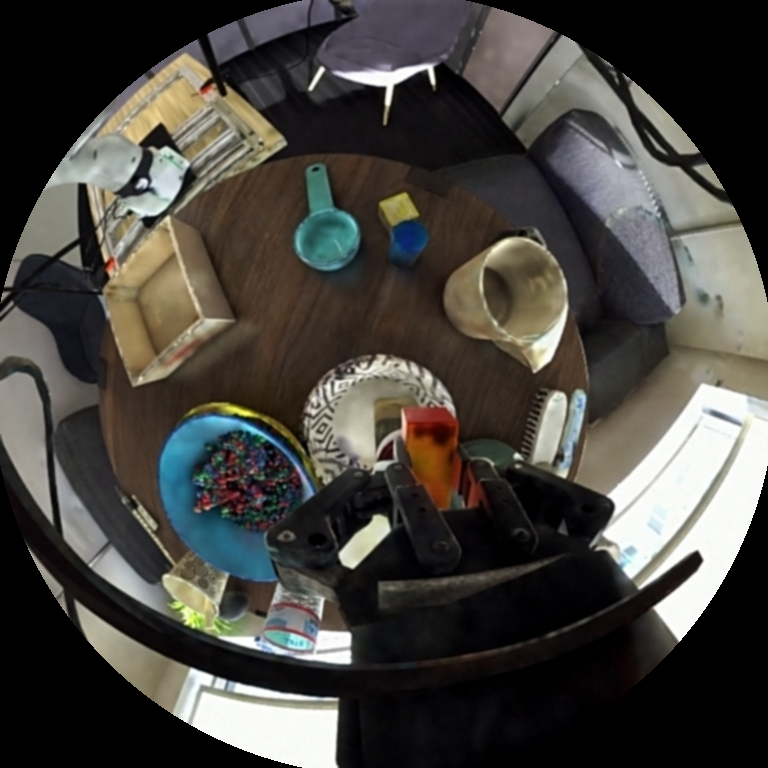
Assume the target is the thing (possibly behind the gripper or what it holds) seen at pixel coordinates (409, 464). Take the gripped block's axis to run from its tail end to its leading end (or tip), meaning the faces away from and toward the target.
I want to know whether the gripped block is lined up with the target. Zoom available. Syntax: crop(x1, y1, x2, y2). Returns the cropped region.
crop(330, 380, 480, 530)
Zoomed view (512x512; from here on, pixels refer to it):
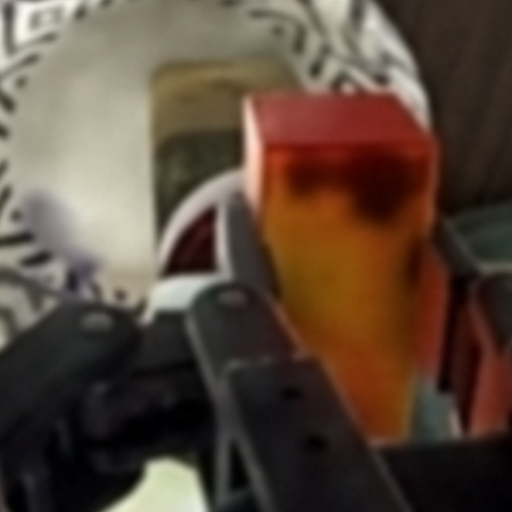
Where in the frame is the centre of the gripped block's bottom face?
(316, 237)
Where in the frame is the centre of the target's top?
(270, 288)
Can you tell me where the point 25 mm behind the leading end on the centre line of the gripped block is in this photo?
(338, 298)
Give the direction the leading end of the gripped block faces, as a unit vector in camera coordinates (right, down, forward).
[-0.02, -0.20, 0.98]
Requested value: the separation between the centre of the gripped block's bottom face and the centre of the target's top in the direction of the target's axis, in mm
1 mm
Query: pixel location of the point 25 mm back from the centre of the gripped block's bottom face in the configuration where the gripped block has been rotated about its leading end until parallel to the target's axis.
(342, 297)
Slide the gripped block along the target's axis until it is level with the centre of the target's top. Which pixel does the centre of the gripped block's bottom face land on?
(315, 234)
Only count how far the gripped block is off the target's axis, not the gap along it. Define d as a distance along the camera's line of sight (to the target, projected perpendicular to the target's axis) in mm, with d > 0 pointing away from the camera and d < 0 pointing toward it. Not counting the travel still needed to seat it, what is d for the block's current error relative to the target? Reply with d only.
-8
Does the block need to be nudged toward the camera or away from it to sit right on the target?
Away from it
